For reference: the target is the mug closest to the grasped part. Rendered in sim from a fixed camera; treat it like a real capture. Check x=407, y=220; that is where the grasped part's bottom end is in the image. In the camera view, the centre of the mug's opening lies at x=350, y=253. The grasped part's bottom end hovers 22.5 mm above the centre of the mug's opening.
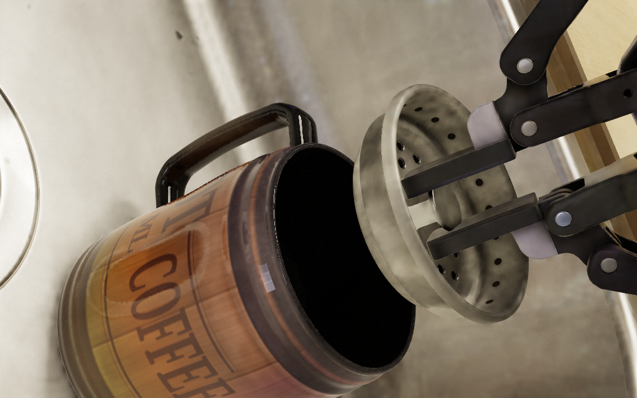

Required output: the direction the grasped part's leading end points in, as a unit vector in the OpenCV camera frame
[-0.76, 0.32, 0.56]
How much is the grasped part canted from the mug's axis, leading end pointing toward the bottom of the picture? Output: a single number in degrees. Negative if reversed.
-1
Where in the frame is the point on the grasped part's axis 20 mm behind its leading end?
x=456, y=202
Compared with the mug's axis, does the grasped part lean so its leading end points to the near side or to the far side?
Far side
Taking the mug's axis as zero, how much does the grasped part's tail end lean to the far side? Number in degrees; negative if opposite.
-4
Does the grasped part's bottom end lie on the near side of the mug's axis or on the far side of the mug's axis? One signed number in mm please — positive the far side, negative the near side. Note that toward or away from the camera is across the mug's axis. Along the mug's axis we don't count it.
+5
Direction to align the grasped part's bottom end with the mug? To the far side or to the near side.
Near side
